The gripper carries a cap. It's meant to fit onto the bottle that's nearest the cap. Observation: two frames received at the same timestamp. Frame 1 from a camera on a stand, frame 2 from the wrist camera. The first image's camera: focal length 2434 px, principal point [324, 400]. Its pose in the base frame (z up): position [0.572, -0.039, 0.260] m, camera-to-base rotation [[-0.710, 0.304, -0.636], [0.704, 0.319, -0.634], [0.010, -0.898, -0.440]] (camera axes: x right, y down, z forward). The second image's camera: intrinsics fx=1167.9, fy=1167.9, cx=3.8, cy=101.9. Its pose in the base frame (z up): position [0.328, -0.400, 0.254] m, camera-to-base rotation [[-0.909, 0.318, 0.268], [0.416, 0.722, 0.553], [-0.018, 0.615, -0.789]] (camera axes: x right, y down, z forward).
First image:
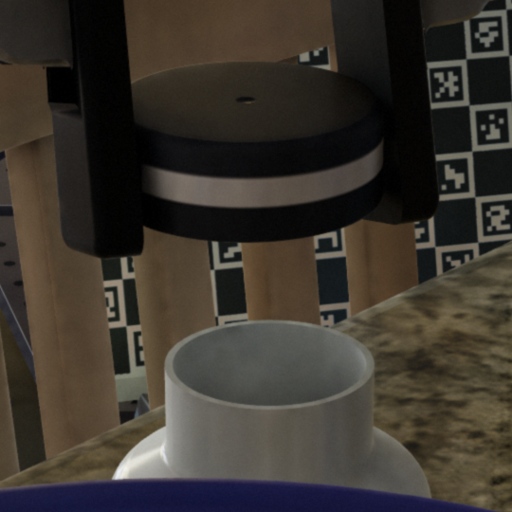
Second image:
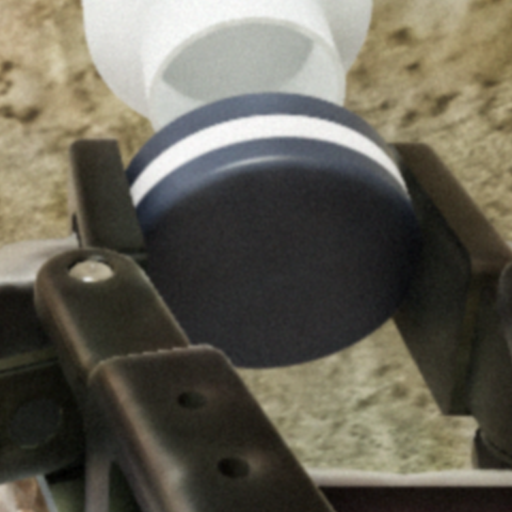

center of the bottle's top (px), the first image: [269, 362]
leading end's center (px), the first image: [246, 194]
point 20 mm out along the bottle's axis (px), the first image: [269, 239]
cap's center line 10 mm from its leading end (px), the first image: [246, 129]
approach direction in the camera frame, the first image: [-0.01, 0.90, 0.44]
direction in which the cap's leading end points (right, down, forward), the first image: [-0.01, 0.90, 0.43]
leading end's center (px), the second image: [255, 202]
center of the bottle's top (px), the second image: [246, 98]
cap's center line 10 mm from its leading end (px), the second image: [266, 251]
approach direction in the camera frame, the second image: [0.02, -0.61, 0.79]
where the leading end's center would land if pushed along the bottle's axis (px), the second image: [229, 88]
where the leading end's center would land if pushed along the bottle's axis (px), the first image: [247, 360]
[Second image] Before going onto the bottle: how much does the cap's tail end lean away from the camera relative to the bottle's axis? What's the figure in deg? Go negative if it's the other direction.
-1
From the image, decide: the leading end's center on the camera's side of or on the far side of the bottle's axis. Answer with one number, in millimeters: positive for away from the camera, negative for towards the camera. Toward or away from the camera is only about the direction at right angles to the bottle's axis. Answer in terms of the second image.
-3
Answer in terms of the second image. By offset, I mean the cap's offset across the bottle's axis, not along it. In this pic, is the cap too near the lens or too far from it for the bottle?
Too near
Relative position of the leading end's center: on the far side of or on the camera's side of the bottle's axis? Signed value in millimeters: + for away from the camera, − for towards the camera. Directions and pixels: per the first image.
1
